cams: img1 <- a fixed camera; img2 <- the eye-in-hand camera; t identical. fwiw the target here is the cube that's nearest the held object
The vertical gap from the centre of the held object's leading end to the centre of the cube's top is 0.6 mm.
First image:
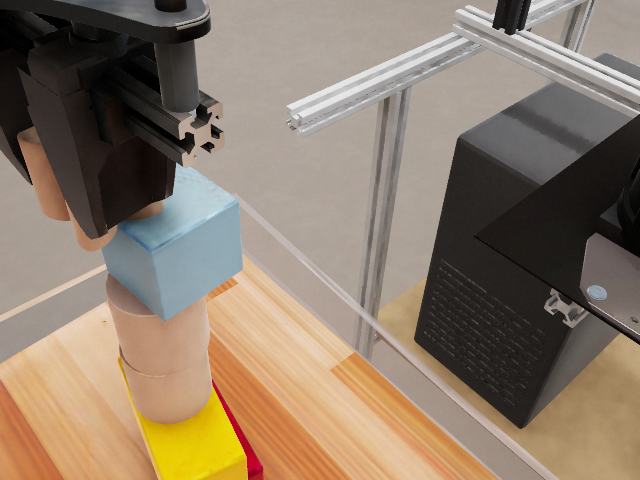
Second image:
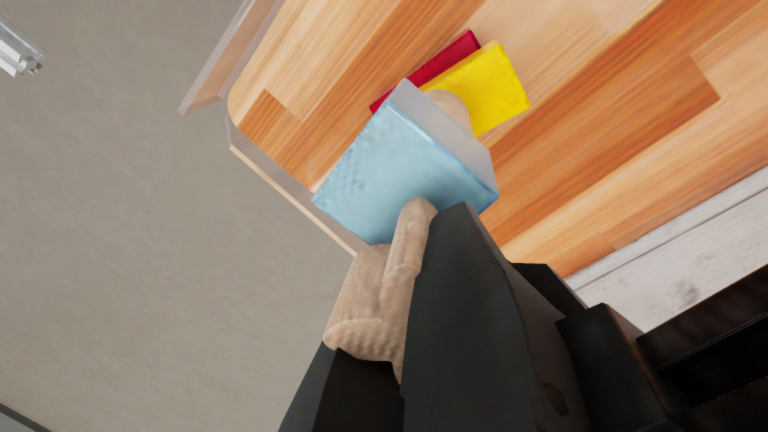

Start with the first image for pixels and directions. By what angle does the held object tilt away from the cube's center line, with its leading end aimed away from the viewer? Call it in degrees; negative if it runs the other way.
+1
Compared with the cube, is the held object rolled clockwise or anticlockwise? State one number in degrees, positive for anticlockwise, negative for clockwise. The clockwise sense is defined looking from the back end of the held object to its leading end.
+2
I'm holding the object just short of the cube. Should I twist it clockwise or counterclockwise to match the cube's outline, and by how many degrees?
Clockwise, 2 degrees.
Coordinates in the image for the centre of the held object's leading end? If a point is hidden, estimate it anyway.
(103, 207)
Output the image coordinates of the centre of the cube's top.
(163, 199)
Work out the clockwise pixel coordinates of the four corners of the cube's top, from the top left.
(86, 200), (175, 153), (240, 199), (150, 254)
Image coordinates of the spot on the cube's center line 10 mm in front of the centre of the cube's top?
(158, 171)
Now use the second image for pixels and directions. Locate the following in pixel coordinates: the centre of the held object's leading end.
(423, 260)
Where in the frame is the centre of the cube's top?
(399, 199)
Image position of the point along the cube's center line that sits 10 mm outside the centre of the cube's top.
(393, 223)
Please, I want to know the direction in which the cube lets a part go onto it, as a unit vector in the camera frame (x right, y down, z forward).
[0.16, -0.49, 0.86]
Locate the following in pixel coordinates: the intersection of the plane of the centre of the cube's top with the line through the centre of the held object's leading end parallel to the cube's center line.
(424, 259)
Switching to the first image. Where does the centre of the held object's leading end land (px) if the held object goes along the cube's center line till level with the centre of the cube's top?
(103, 209)
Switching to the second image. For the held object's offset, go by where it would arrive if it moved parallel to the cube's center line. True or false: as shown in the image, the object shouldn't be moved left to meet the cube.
False
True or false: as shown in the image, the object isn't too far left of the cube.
True
